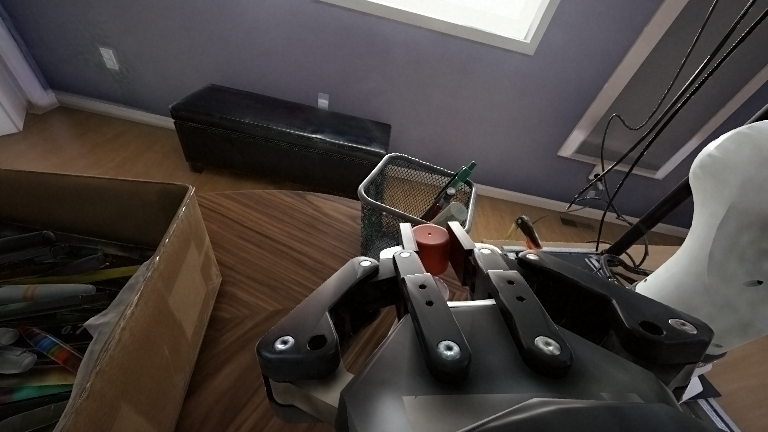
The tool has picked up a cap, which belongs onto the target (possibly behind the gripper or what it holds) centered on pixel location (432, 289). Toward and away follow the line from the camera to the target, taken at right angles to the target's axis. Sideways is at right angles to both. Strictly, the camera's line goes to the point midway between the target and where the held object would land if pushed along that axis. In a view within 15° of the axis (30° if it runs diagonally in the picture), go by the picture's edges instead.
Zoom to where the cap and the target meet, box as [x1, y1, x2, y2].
[350, 190, 480, 320]
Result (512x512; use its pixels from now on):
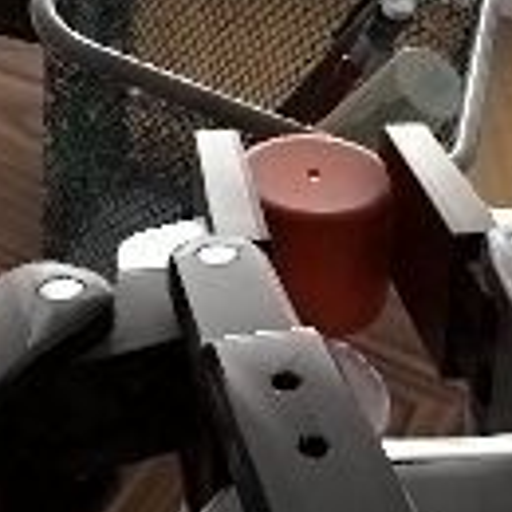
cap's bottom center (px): [305, 287]
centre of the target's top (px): [324, 390]
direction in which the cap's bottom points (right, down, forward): [0.01, 0.88, 0.47]
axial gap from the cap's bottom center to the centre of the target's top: 18.7 mm
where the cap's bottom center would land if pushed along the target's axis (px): [271, 355]
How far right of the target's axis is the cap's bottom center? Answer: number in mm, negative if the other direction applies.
-10.5
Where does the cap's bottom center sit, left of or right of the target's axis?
left
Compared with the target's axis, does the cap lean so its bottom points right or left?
right
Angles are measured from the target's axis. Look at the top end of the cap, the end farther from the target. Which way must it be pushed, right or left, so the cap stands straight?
Right
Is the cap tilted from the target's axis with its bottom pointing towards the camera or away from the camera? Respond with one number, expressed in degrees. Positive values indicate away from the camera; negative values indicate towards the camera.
-5
